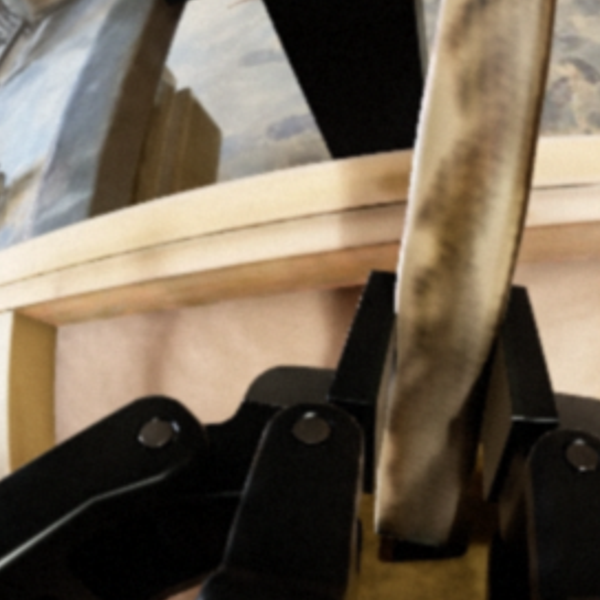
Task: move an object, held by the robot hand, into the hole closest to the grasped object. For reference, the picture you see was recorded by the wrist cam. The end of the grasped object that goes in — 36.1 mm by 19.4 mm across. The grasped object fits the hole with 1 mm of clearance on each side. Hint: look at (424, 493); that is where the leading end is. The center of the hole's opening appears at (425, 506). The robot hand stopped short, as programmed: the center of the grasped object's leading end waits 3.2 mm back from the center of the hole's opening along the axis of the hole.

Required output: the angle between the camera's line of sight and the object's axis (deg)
47.9°
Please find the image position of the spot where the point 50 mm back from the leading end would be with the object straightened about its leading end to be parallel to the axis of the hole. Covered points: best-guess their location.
(391, 306)
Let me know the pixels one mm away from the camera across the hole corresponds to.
2.5
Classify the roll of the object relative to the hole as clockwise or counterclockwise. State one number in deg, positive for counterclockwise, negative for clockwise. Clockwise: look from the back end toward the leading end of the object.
-6.0
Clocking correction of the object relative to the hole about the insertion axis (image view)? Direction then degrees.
CCW 6.0 deg
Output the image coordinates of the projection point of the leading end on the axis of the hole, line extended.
(423, 497)
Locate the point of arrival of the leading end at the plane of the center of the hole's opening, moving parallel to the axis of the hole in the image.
(426, 502)
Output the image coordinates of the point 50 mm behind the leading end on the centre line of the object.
(454, 309)
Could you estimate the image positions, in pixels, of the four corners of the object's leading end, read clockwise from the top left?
(400, 446), (466, 458), (455, 551), (370, 534)
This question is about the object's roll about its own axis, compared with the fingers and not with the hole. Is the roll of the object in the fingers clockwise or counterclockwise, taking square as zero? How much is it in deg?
Clockwise, 6.9°
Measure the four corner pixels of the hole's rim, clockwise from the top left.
(391, 466), (464, 460), (470, 557), (375, 562)
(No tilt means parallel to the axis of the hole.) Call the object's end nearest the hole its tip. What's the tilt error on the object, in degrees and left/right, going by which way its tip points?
14.8° left
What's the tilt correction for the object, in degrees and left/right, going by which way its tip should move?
14.8° right
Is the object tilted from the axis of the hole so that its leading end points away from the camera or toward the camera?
Away
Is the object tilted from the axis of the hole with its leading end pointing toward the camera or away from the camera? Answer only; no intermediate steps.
Away
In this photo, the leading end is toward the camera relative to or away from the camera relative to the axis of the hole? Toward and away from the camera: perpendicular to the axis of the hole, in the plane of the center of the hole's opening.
Away
